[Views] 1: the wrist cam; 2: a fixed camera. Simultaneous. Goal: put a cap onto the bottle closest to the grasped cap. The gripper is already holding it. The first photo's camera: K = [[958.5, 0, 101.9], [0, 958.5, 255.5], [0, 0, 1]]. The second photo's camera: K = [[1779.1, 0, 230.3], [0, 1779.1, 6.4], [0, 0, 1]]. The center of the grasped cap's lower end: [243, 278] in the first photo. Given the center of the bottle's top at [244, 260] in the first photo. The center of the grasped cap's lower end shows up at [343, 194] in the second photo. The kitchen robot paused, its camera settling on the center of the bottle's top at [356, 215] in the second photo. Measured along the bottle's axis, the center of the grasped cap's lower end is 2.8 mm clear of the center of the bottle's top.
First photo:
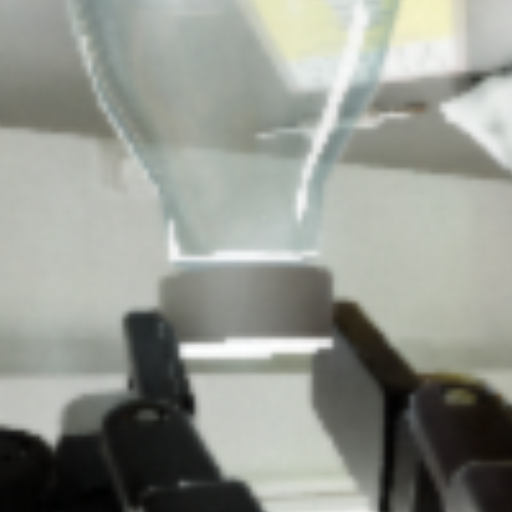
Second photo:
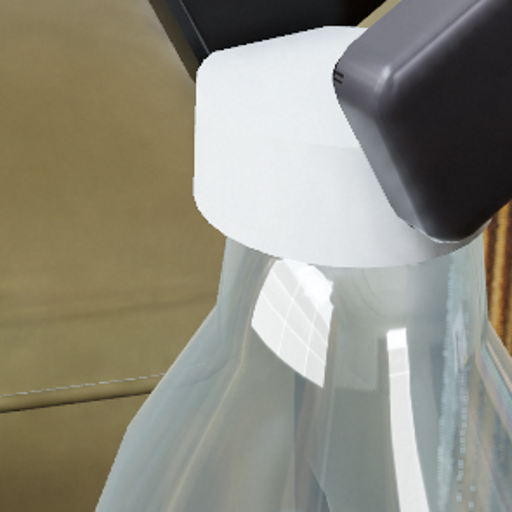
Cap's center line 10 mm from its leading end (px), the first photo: [246, 337]
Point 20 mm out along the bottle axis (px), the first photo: [250, 379]
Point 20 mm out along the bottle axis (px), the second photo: [364, 29]
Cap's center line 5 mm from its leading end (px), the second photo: [345, 148]
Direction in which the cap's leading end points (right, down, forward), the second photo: [-0.03, 0.93, 0.35]
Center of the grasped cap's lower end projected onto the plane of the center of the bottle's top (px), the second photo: [342, 219]
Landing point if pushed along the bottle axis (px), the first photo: [242, 262]
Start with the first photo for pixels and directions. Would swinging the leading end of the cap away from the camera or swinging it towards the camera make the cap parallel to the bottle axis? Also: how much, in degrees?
Towards, 1°
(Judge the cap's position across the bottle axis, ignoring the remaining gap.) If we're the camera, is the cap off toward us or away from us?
away from us
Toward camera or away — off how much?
1.7 mm away from the camera.
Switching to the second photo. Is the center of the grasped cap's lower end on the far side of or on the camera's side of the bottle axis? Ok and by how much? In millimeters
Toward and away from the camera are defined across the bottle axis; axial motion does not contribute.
Camera's side, 1.1 mm
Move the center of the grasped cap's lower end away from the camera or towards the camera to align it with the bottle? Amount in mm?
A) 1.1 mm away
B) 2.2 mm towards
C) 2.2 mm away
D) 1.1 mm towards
A
